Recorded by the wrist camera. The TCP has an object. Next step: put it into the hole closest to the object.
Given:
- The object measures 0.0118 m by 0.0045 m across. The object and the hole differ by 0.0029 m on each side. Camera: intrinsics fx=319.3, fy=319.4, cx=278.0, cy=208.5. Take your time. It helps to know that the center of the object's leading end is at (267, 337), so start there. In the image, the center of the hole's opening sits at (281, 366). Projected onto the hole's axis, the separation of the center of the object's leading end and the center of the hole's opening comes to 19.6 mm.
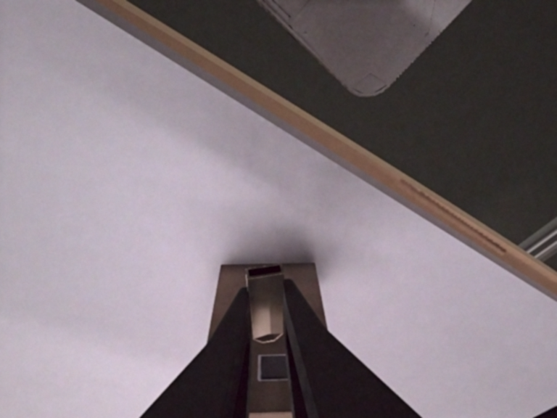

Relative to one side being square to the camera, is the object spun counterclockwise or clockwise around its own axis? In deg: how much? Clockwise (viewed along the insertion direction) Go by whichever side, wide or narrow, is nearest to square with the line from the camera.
Counterclockwise, 7.1°
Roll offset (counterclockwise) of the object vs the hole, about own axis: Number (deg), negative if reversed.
9.4
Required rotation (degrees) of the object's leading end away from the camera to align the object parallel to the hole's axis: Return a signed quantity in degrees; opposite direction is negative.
-5.0
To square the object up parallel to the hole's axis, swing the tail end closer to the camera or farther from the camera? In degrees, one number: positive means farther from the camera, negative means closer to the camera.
5.0
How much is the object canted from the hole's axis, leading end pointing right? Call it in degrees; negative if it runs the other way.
0.5
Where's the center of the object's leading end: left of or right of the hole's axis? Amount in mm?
Left, 5 mm
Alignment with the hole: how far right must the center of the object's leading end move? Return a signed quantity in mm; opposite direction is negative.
5
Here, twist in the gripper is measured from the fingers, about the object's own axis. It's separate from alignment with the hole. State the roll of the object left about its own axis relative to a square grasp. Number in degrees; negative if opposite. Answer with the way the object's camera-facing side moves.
-8.1
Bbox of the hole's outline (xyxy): [259, 355, 303, 379]
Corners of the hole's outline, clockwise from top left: (260, 356), (301, 355), (303, 378), (259, 379)
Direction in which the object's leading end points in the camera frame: [0.01, 0.80, 0.60]
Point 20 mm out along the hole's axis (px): (281, 336)
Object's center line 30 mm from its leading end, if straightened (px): (266, 280)
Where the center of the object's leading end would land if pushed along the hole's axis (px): (268, 367)
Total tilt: 5.0°
